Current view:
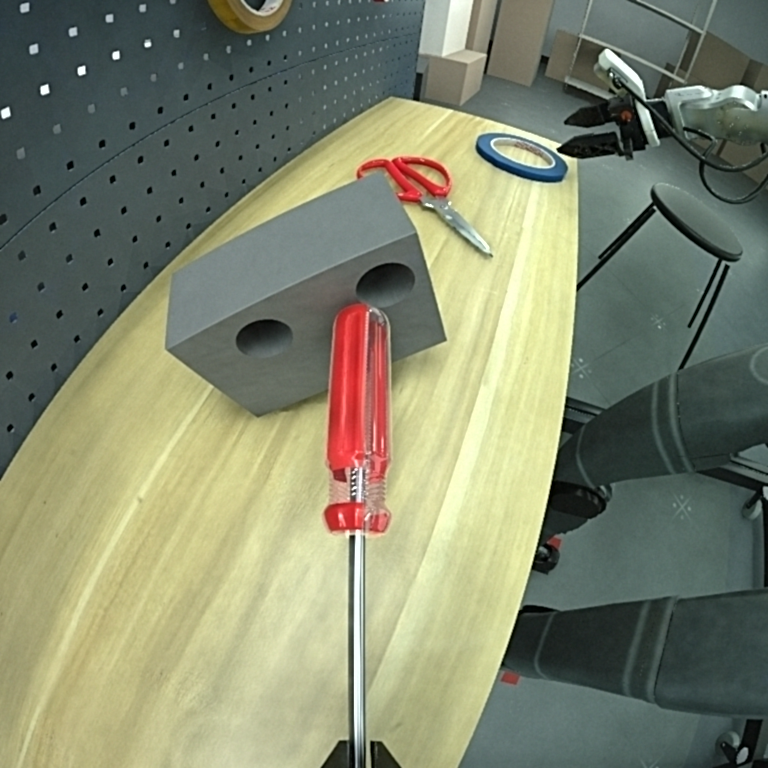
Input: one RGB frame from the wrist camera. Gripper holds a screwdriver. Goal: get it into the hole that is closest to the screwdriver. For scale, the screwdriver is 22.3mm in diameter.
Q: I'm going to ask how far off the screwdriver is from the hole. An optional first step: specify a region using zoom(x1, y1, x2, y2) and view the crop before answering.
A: zoom(220, 130, 580, 490)
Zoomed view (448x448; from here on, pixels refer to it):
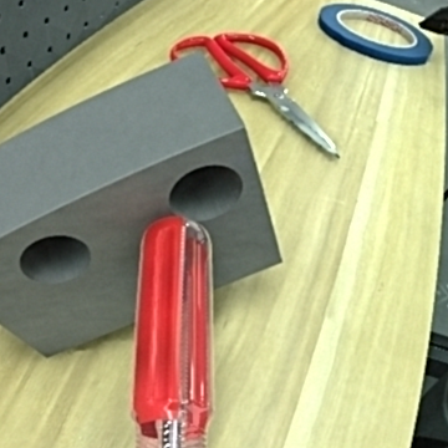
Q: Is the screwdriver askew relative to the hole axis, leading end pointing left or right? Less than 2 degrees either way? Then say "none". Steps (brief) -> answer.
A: Leading end at (176, 232)
50 mm back along its center line: (172, 374)
If it were straight, that would be at (221, 367)
The difference has a component of 48.6 px left
At about 3.67 px/mm, that's 48.6 / 3.67 = 13.2 mm
Its rear end leans asin(13.2 / 50) = 15° that way, so its leading end points right
Final answer: right
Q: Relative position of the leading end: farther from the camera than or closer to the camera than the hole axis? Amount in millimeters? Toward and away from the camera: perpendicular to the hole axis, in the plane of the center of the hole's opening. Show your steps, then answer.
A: Leading end at (176, 232), hole at (206, 194)
Gap along the axis ≈ 1.9 mm
Pushed straight in, it lands at (175, 228)
Its miss has a component of 21.0 px farther from the camera
Scale that way ≈ 2.08 px/mm
Offset = 21.0 / 2.08 = 10.1 mm
Final answer: farther, 10.1 mm
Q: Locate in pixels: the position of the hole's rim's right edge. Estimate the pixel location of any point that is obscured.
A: (242, 181)
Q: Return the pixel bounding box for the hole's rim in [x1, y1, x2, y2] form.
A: [168, 164, 242, 221]
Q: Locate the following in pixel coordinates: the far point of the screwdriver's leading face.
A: (183, 249)
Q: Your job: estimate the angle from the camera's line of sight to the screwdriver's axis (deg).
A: 50 degrees
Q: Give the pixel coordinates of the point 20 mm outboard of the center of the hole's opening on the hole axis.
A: (225, 241)
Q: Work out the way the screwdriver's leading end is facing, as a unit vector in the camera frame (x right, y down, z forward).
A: [-0.01, -0.86, 0.51]
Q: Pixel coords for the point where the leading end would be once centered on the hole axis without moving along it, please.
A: (207, 198)
